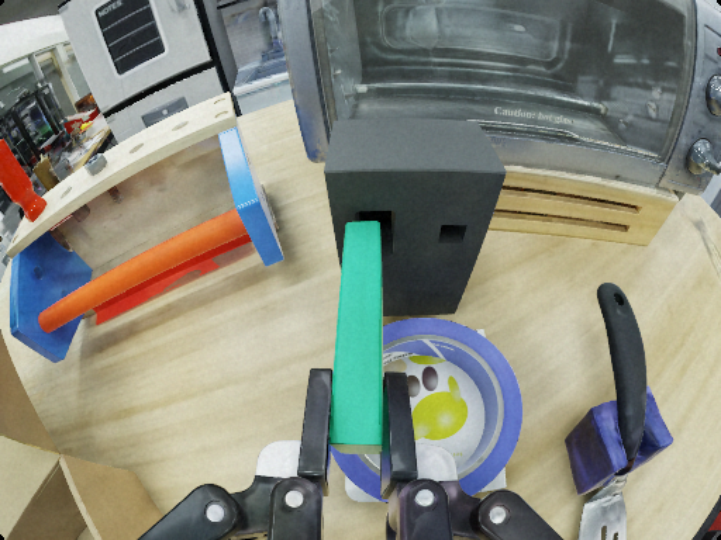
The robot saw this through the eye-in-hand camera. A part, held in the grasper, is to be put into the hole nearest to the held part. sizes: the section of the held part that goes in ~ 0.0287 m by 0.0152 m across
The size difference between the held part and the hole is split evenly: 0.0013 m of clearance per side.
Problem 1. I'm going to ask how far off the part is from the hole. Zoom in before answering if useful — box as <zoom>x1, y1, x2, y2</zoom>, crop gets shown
<zoom>180, 130, 550, 500</zoom>
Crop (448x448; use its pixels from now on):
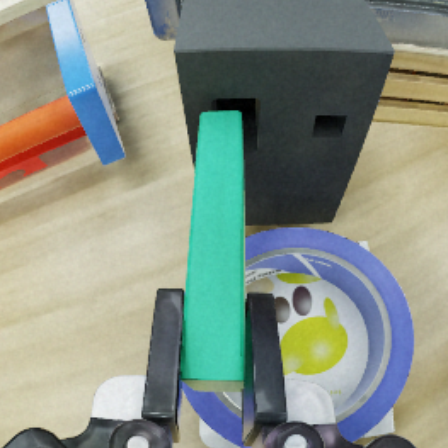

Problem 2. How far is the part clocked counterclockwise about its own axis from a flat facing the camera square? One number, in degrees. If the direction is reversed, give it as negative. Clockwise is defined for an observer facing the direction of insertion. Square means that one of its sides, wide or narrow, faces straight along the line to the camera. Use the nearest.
5.1

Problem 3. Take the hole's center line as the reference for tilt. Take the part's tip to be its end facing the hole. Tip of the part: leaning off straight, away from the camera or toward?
Away

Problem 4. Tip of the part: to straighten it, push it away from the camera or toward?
Toward

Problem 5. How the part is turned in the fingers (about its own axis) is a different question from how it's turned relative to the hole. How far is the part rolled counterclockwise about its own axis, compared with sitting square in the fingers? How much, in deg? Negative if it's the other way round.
8.5

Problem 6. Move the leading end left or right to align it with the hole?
Right
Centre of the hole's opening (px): (236, 127)
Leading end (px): (223, 138)
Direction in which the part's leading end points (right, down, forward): [0.03, -0.77, 0.64]
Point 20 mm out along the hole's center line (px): (237, 168)
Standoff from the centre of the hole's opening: 0.0055 m
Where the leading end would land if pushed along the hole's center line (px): (223, 128)
